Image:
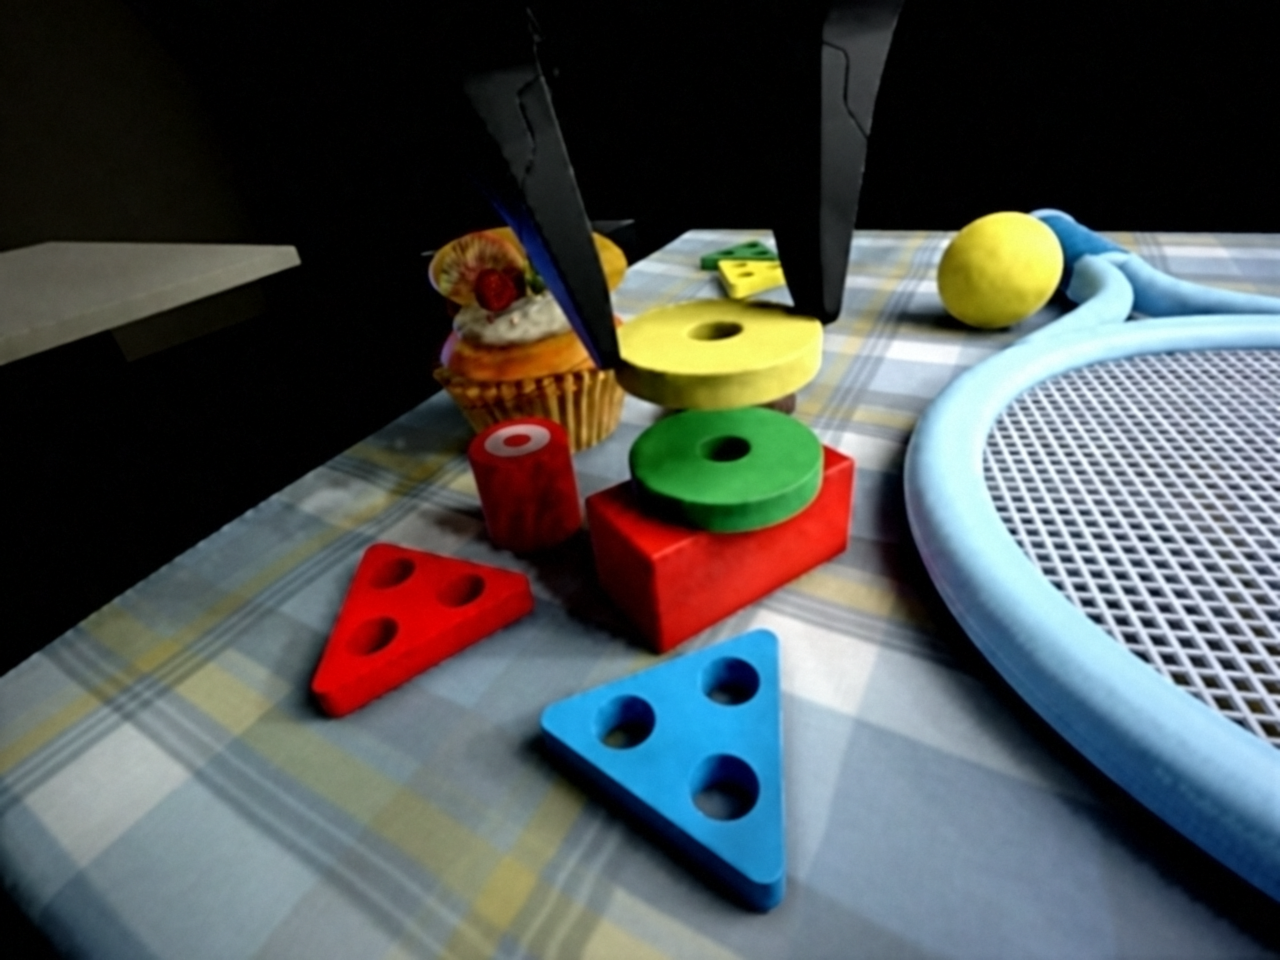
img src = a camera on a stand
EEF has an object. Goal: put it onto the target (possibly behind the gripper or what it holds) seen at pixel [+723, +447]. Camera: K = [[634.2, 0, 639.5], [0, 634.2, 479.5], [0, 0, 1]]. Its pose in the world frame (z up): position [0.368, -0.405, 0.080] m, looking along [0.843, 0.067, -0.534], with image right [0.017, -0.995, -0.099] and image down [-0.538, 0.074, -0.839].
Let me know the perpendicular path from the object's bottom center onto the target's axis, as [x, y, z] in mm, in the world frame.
[-3.0, -1.1, 0.0]
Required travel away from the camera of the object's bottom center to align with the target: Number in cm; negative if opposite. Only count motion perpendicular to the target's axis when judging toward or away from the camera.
-0.29
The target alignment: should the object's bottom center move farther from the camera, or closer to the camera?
closer
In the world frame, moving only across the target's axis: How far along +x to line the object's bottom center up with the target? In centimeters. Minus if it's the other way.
-0.30
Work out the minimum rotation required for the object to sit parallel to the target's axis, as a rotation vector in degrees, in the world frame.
[0, 0, 0]
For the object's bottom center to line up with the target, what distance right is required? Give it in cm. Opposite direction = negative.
+0.13
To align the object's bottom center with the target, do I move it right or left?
right
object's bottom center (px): [714, 365]
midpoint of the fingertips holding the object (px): [725, 346]
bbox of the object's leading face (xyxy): [614, 328, 819, 411]
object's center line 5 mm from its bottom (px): [713, 343]
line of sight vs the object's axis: 67°
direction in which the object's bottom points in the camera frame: [0.10, 0.84, 0.54]
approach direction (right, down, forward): [0.10, 0.84, 0.53]
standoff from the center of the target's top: 1.90 cm
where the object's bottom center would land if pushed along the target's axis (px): [717, 441]
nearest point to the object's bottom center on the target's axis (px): [720, 370]
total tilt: 0°
